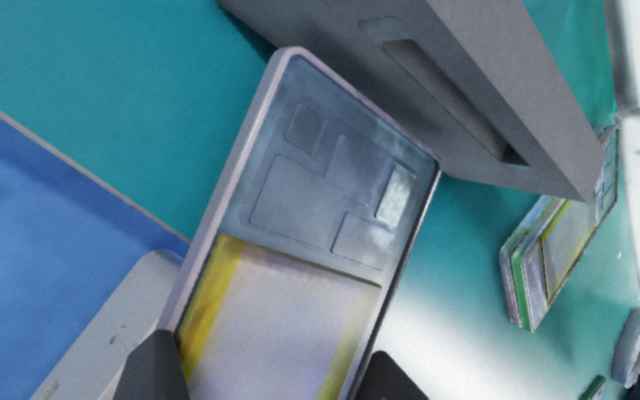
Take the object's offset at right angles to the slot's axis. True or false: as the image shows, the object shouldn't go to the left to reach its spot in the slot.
True
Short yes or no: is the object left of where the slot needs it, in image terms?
Yes
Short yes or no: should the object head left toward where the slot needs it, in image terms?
No
